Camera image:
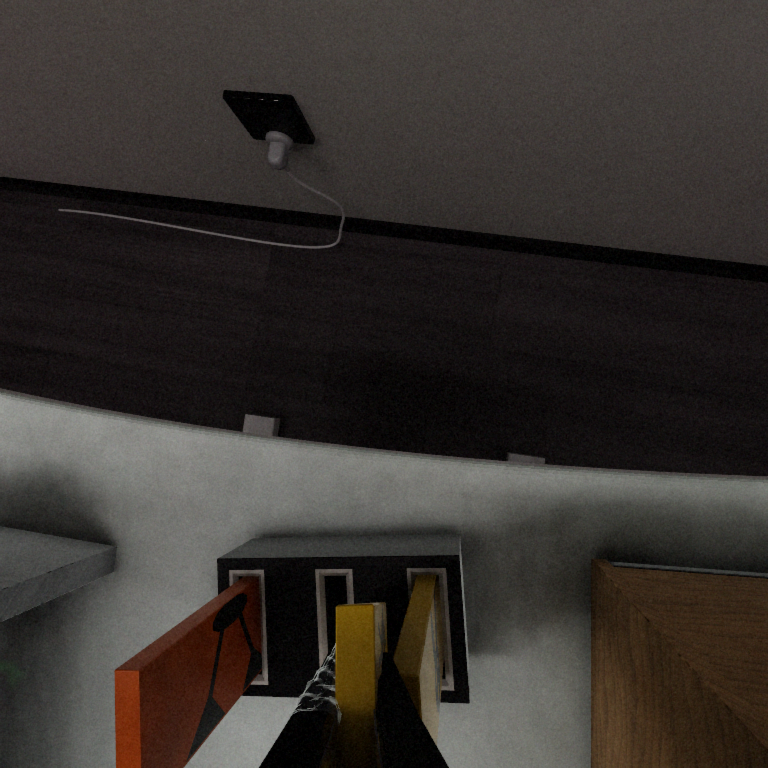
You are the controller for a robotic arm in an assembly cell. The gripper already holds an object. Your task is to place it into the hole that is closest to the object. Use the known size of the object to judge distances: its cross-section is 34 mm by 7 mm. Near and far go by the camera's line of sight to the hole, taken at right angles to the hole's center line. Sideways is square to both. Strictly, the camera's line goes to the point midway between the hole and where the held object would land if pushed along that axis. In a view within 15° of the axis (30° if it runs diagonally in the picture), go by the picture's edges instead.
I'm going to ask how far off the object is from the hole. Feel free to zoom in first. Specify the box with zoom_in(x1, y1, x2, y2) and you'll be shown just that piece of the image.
zoom_in(140, 458, 450, 768)
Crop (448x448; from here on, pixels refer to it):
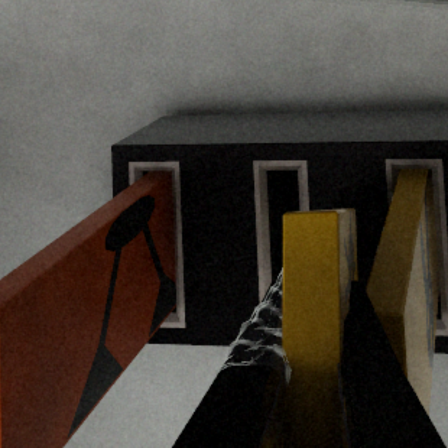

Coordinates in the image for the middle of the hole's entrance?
(283, 245)

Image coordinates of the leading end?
(343, 288)

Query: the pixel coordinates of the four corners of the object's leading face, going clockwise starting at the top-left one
(327, 209), (355, 208), (360, 373), (329, 374)

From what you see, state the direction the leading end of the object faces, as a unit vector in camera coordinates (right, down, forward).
[0.03, 0.41, 0.91]

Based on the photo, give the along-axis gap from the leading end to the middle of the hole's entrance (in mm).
7.5

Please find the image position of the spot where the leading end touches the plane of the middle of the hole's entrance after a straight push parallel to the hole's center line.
(348, 273)

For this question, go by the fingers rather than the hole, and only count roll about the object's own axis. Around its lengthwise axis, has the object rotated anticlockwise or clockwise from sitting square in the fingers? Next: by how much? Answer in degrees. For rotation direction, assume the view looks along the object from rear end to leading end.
1° anticlockwise

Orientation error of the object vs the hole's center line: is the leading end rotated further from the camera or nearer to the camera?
further

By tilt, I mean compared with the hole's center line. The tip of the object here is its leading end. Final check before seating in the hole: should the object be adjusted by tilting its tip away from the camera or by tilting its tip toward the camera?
It should be adjusted by tilting its tip 22° toward the camera.

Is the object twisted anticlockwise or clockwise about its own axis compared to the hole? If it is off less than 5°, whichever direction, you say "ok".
ok
